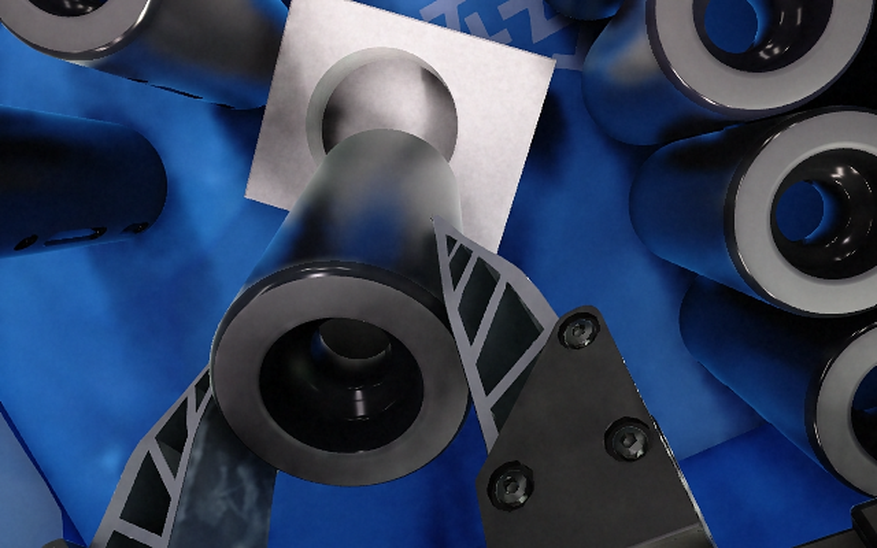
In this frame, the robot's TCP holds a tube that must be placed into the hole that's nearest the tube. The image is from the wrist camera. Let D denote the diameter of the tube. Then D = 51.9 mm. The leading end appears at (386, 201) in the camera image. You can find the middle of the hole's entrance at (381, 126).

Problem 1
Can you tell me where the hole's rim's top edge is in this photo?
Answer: (380, 46)
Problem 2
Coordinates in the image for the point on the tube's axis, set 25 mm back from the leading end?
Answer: (380, 227)
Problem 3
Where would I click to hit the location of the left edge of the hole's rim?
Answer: (305, 127)
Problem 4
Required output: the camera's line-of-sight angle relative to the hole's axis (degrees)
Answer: 10.9
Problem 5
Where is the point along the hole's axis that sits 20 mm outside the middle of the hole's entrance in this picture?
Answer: (370, 121)
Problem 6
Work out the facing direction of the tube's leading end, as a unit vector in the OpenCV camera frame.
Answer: [0.00, -0.43, 0.90]
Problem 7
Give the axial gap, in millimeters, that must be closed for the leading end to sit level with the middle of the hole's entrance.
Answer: Hard to tell when looking along the axis: about 0 to 13 mm. A side view would help.
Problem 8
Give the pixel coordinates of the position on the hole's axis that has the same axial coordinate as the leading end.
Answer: (376, 124)
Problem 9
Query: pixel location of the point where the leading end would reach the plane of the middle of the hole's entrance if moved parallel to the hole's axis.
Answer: (390, 201)
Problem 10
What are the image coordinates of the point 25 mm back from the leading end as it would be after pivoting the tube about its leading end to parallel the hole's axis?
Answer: (373, 204)
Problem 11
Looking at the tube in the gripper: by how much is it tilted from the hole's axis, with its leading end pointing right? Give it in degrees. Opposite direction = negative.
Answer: -4.3
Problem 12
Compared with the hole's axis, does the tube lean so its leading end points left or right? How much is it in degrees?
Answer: 4.3 degrees left
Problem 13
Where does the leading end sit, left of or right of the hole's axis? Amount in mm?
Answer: 3 mm right
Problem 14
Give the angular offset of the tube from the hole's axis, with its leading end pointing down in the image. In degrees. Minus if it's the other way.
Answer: -17.2
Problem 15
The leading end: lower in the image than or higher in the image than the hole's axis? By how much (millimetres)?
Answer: 27 mm lower
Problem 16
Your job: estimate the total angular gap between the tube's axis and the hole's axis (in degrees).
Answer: 17.8
